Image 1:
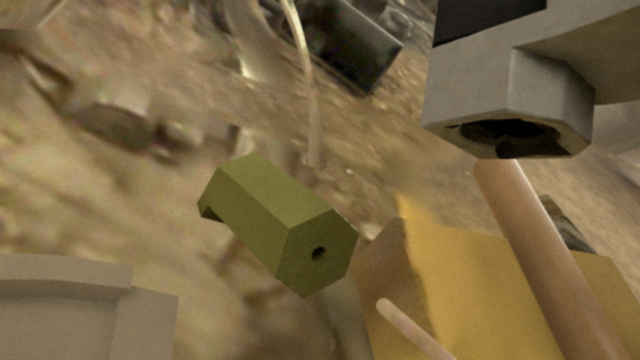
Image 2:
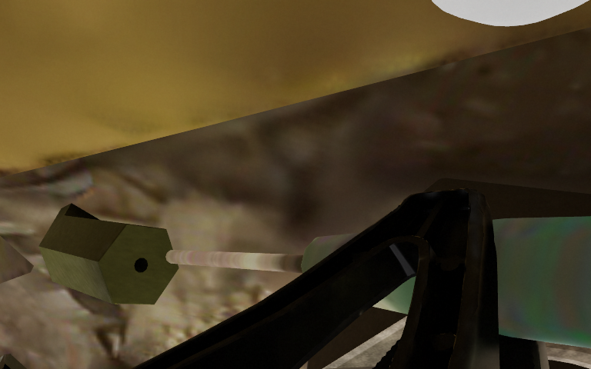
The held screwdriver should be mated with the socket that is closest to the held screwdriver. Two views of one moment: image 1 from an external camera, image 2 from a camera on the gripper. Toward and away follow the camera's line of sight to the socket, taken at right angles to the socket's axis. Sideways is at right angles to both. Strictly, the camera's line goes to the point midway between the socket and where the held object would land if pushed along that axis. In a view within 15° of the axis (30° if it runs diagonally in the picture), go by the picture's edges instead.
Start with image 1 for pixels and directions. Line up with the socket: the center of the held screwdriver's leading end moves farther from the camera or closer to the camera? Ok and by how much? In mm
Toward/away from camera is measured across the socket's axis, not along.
closer, 6.2 mm
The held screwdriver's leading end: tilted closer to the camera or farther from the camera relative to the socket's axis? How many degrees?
closer, 5°
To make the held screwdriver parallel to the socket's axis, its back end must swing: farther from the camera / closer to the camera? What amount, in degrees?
closer, 5°
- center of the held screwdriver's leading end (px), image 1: (378, 301)
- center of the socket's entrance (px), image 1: (318, 254)
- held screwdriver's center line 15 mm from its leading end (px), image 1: (418, 336)
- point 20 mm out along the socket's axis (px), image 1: (359, 289)
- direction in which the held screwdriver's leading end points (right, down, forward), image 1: [-0.56, -0.40, 0.73]
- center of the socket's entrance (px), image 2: (141, 265)
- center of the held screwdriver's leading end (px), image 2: (169, 256)
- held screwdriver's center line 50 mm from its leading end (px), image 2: (284, 263)
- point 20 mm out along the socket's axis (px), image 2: (174, 273)
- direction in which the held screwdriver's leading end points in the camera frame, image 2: [-0.68, 0.07, 0.73]
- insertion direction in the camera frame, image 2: [-0.70, -0.01, 0.72]
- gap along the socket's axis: 22.3 mm
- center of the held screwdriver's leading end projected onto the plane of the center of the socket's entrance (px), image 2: (132, 249)
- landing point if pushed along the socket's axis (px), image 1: (332, 261)
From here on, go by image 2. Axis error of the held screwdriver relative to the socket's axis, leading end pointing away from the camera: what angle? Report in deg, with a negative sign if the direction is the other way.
2
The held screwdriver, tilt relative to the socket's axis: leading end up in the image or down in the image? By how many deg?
down, 4°
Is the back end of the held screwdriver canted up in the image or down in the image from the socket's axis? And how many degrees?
up, 4°
